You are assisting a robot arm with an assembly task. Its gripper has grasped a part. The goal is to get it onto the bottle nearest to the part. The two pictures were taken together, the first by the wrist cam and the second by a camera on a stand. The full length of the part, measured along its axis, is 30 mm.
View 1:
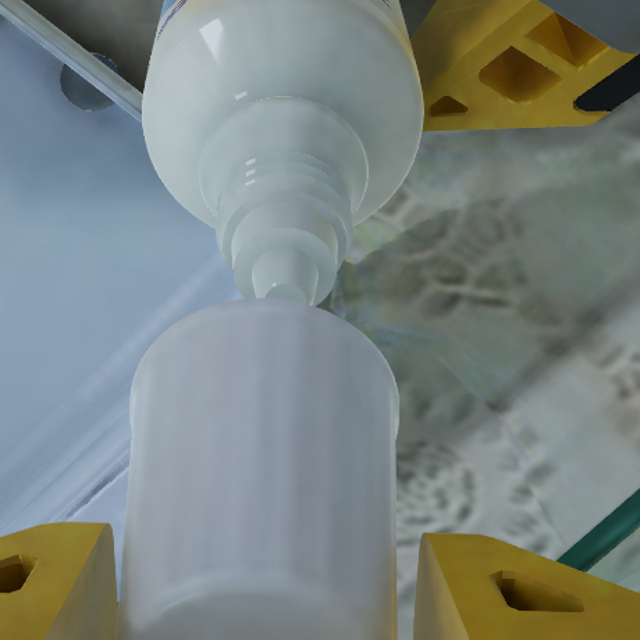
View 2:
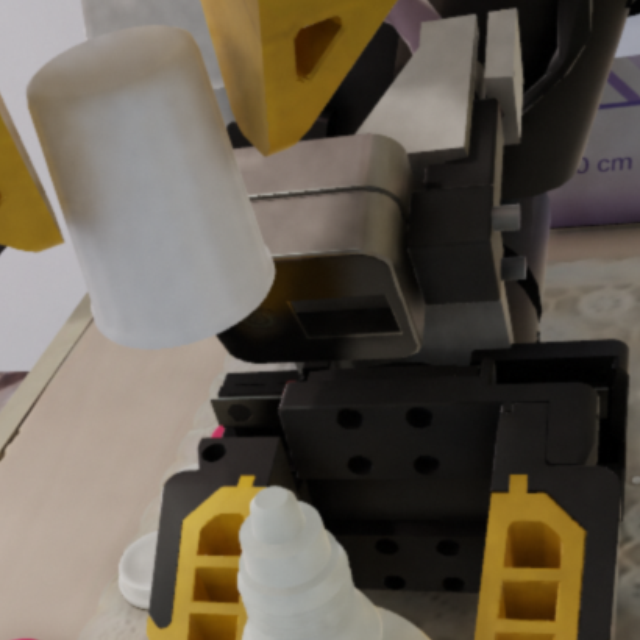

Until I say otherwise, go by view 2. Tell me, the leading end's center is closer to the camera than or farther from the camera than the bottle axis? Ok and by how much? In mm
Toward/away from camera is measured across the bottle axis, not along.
9 mm farther
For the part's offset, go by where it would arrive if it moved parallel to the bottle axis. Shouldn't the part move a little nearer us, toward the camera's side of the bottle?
Yes
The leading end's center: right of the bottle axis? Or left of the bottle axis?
left
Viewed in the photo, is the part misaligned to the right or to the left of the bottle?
Left
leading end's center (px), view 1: (264, 404)
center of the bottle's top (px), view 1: (285, 301)
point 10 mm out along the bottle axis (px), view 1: (285, 351)
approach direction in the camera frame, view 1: [0.03, -0.48, 0.88]
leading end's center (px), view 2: (184, 294)
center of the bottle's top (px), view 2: (270, 497)
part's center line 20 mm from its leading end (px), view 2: (136, 148)
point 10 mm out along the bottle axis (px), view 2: (254, 445)
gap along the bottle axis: 31 mm
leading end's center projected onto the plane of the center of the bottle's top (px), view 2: (241, 468)
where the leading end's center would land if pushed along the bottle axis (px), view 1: (269, 236)
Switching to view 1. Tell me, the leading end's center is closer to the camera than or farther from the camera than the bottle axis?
closer
